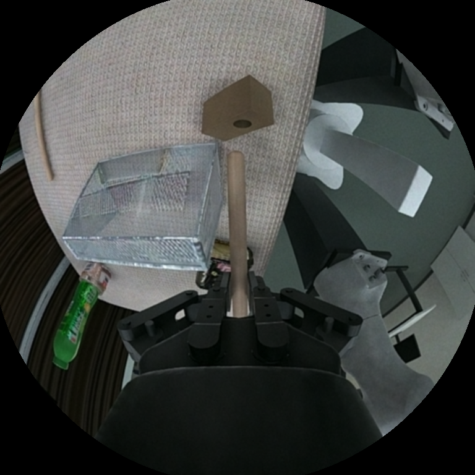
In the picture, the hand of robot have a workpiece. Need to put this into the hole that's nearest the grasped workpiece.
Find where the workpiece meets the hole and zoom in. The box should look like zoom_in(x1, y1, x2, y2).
zoom_in(150, 90, 290, 230)
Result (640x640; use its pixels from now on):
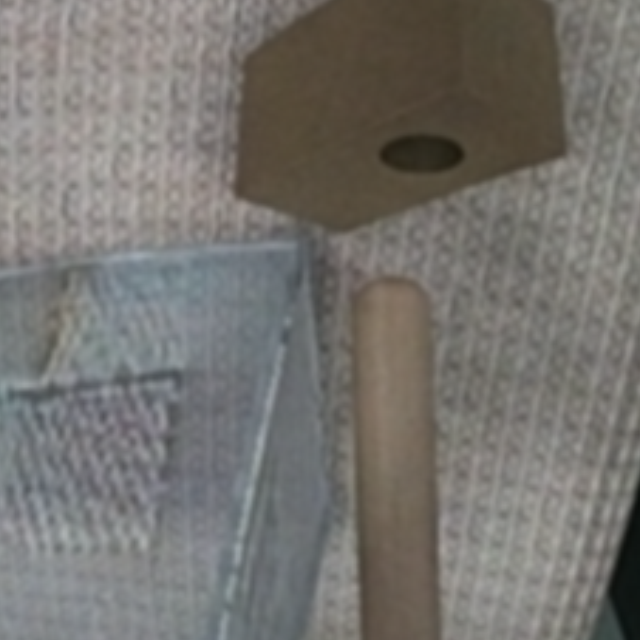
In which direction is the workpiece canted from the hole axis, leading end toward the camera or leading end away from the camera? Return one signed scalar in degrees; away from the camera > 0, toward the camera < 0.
0
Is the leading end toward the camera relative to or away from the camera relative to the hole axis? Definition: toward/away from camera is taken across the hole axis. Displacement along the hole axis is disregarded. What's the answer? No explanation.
away
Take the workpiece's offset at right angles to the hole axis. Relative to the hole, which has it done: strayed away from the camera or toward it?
away
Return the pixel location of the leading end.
(389, 282)
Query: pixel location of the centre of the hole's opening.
(422, 154)
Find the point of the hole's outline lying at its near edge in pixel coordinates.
(422, 134)
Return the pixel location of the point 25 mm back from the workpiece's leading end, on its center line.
(394, 407)
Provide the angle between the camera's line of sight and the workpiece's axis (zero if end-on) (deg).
69°
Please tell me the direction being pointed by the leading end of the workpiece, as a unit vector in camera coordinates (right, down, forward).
[-0.03, -0.99, -0.14]
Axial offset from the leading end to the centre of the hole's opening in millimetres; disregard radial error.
26.4 mm
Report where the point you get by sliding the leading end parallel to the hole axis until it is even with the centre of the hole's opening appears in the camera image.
(389, 165)
